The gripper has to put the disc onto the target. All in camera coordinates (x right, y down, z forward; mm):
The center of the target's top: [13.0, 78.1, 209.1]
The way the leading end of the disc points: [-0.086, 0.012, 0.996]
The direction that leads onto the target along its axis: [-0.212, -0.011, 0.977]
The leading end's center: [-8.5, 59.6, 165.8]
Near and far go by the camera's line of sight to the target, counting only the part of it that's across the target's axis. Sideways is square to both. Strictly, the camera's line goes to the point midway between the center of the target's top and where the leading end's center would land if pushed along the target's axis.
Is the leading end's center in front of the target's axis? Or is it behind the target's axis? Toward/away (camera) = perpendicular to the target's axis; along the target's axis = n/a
in front

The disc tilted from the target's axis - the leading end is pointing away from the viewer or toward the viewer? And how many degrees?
away, 5°

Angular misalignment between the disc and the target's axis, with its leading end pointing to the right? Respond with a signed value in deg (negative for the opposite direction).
6

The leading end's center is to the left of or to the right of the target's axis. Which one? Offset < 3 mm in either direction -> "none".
left
